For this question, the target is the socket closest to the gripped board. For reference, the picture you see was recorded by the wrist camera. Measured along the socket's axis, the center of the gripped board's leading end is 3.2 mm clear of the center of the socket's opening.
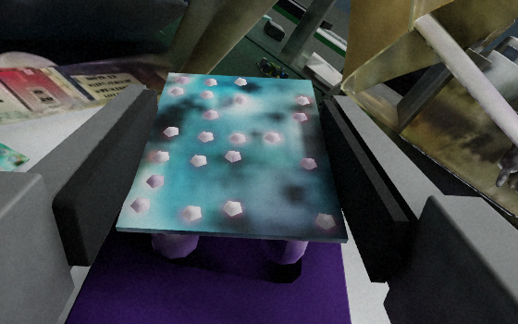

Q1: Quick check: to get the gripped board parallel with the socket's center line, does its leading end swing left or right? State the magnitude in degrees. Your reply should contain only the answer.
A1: Left, 8°
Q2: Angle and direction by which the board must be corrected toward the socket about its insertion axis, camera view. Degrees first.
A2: 4° clockwise
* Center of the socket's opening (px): (237, 189)
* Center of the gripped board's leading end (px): (233, 181)
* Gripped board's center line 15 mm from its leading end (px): (235, 141)
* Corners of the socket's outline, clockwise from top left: (192, 120), (297, 144), (302, 289), (145, 258)
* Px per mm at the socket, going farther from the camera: 2.8
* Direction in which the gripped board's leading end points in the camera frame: [-0.04, 0.72, 0.70]
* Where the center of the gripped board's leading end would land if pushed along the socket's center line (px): (231, 188)
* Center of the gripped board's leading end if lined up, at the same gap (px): (239, 182)
